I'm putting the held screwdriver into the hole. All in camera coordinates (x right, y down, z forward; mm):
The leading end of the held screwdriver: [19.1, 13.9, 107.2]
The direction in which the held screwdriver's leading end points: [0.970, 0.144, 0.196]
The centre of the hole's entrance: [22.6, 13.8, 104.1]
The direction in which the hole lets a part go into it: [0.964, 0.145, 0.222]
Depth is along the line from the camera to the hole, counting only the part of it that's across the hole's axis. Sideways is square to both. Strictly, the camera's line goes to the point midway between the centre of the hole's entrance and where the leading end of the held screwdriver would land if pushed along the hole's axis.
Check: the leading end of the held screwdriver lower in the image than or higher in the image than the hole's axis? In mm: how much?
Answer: 0.2 mm lower

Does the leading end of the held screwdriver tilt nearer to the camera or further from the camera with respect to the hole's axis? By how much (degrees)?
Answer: 1.5° nearer

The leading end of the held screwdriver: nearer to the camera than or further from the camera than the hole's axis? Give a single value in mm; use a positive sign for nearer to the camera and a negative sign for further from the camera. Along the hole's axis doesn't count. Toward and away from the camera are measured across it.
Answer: -3.8
